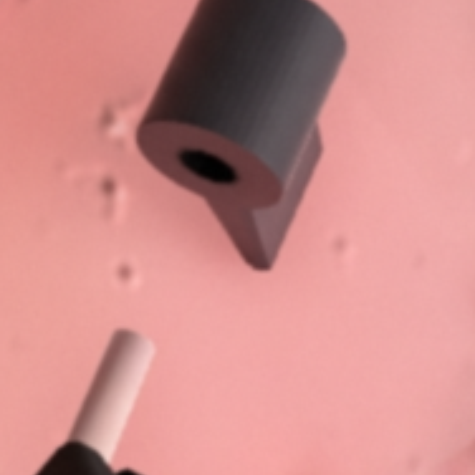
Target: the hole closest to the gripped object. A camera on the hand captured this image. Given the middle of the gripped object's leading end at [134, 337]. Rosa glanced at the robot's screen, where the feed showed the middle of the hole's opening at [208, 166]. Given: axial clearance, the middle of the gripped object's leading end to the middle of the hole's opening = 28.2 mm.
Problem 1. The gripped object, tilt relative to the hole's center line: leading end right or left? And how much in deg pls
left, 2 degrees

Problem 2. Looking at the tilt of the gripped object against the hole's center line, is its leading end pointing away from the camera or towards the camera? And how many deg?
away, 2 degrees

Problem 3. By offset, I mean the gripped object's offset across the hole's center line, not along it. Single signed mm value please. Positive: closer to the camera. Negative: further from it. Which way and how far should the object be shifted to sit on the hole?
-15.6

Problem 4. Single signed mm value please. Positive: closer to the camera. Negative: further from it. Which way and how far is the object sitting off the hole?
15.6
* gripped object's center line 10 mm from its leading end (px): [100, 421]
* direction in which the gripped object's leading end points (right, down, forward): [0.38, -0.88, 0.28]
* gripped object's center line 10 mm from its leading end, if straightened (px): [96, 420]
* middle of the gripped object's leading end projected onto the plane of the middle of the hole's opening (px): [235, 119]
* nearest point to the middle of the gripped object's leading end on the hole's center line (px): [116, 365]
